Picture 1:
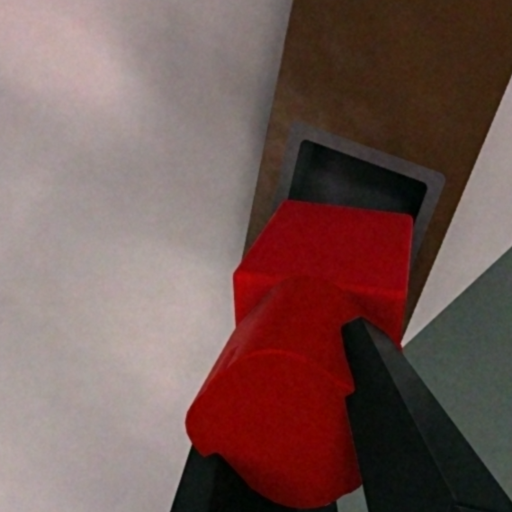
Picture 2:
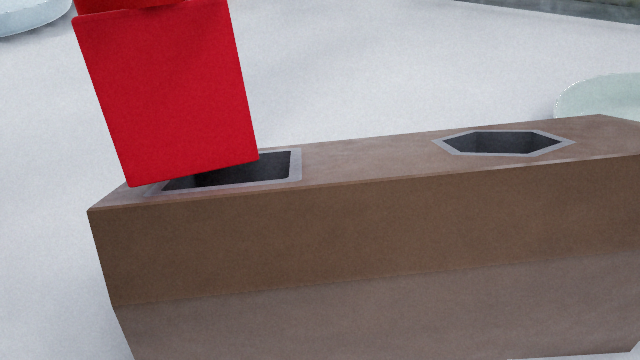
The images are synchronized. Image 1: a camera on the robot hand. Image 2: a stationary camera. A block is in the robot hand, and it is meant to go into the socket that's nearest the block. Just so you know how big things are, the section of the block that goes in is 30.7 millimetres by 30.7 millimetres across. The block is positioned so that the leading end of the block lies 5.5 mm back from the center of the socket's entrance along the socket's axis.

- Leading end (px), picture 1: (342, 266)
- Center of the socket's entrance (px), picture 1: (346, 223)
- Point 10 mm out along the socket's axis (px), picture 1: (335, 236)
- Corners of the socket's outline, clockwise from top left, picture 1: (301, 137), (429, 184), (385, 299), (274, 257)
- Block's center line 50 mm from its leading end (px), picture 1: (299, 401)
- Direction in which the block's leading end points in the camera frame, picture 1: [0.13, -0.55, 0.83]
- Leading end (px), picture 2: (196, 154)
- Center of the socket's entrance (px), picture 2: (233, 168)
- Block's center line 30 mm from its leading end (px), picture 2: (164, 37)
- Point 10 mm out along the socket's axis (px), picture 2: (228, 132)
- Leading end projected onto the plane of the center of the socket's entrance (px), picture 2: (199, 174)
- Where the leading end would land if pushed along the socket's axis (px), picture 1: (347, 258)

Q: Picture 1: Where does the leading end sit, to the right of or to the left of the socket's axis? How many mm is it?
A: 0 mm

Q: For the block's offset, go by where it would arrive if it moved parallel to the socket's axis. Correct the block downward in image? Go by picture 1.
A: No

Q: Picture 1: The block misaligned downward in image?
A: Yes

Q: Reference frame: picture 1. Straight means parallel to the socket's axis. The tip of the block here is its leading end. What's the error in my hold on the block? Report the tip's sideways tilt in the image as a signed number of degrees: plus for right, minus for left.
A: -6°

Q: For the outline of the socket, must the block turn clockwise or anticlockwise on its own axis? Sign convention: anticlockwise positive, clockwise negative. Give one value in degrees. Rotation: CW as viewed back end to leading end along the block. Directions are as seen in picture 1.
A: -12

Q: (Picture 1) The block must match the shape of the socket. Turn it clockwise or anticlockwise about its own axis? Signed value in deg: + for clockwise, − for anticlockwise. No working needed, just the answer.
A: 12

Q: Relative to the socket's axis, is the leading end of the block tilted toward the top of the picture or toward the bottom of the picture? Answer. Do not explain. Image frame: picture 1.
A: Up

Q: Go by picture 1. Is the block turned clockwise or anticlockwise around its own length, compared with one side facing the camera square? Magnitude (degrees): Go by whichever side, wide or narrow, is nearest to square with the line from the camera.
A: Anticlockwise, 12 degrees

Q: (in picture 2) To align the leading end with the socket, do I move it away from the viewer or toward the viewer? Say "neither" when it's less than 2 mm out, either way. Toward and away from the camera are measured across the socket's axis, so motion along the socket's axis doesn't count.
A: neither

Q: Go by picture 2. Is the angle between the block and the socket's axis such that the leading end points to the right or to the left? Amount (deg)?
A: Right, 4 degrees
